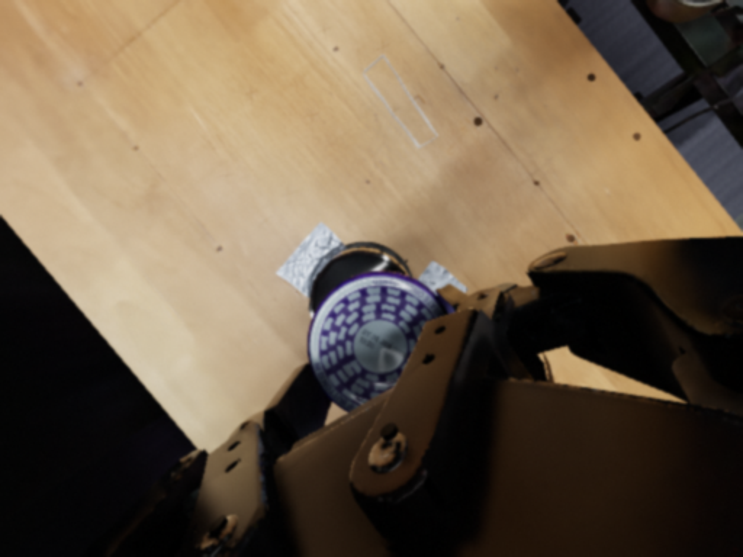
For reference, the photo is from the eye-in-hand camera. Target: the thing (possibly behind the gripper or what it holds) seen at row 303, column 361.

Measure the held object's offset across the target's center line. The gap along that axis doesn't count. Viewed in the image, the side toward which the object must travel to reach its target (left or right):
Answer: Left
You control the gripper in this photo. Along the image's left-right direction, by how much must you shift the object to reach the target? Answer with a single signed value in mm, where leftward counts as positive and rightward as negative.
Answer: +9.3 mm
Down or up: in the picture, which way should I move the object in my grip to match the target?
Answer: up
